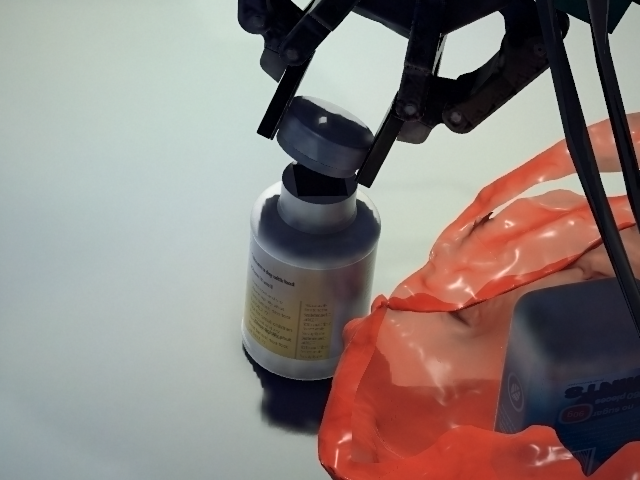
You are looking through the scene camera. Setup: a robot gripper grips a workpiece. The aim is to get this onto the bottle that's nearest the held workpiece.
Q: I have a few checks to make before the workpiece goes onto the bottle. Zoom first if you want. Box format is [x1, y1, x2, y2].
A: [240, 70, 400, 230]
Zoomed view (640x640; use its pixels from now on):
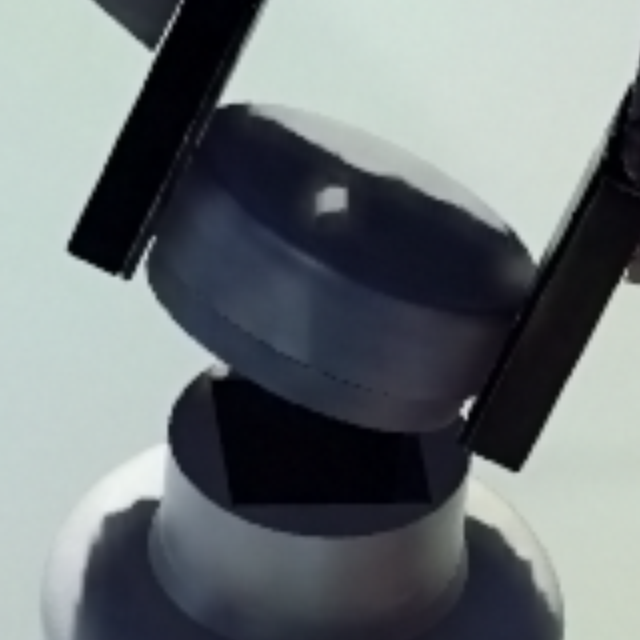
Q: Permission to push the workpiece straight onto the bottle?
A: No. Swing the workpiece's top 20 deg left and 15 deg to the near side, pivoting on its leading end. Move the workpiece 2.7 mm right. Then guide it straight on.
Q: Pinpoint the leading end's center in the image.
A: [304, 332]
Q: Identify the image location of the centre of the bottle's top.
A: [320, 439]
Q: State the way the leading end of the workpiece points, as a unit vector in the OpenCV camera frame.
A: [-0.42, 0.81, 0.41]
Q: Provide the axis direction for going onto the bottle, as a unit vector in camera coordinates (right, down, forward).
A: [-0.08, 0.75, 0.65]
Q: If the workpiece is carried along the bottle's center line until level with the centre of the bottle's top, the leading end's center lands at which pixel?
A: [293, 442]
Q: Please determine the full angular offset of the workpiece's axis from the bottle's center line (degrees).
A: 25 deg
